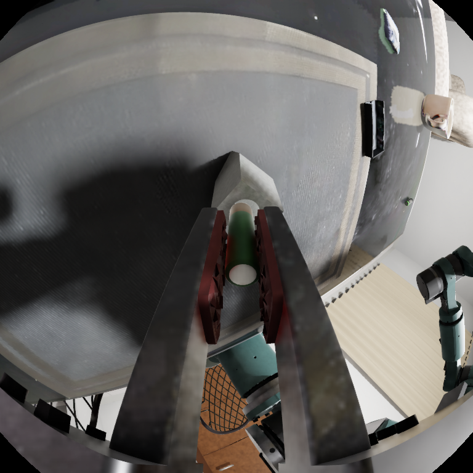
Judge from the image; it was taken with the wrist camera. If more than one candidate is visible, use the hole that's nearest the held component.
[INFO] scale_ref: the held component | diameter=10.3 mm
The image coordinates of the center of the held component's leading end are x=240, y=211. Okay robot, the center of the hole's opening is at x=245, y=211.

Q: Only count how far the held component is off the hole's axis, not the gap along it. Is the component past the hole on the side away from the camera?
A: No
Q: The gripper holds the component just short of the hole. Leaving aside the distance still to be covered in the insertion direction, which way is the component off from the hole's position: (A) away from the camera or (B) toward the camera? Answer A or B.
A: B
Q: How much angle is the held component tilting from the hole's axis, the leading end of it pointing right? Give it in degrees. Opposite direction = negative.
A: 0
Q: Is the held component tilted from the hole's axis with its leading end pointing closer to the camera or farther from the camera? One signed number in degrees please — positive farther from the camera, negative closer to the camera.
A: +11
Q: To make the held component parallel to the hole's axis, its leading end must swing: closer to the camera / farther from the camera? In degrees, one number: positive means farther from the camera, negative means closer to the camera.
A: -11
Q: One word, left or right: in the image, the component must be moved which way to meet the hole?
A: right
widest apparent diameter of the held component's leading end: 22 px
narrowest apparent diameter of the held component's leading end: 20 px
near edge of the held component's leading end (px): x=240, y=201
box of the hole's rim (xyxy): [230, 199, 259, 223]
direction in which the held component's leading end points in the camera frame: [0.01, -0.50, 0.86]
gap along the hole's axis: 5.2 mm
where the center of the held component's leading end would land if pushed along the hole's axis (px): x=240, y=205
